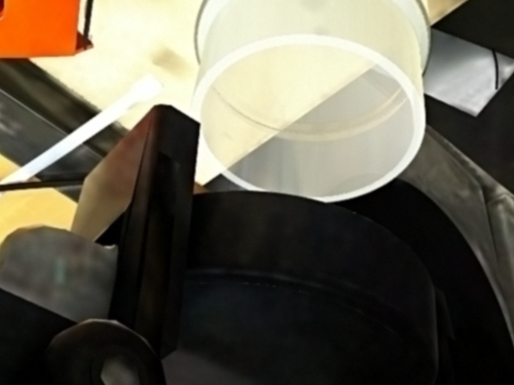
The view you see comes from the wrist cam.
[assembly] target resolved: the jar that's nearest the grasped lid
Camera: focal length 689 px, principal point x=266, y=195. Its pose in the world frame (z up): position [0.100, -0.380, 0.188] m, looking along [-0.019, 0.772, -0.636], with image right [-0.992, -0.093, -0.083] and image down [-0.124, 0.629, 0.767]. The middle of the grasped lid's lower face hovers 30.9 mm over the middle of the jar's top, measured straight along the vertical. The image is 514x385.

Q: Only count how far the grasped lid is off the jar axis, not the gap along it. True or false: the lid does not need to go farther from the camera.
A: True
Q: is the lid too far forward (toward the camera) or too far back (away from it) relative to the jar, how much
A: too far back, 6.0 mm
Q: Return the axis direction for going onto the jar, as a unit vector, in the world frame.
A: [0.00, 0.00, -1.00]
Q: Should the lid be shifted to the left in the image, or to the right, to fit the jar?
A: It should be shifted to the right.
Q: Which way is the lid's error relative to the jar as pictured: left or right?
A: Left
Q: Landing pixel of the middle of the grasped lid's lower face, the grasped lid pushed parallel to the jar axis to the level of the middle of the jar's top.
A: x=278, y=151
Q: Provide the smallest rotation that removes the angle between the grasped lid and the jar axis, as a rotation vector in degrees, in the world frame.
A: [0, -1, 0]
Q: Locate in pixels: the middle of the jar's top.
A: x=305, y=129
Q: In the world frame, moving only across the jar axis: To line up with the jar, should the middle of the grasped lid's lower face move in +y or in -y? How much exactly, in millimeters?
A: -y, 6.3 mm
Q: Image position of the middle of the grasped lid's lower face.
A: x=264, y=297
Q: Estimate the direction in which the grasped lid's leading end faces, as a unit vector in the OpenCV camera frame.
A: [0.10, -0.76, 0.64]
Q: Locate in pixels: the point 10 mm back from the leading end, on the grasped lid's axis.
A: x=257, y=356
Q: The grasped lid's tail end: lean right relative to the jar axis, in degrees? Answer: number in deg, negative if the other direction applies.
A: -1
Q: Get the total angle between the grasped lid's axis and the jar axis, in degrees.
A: 1°
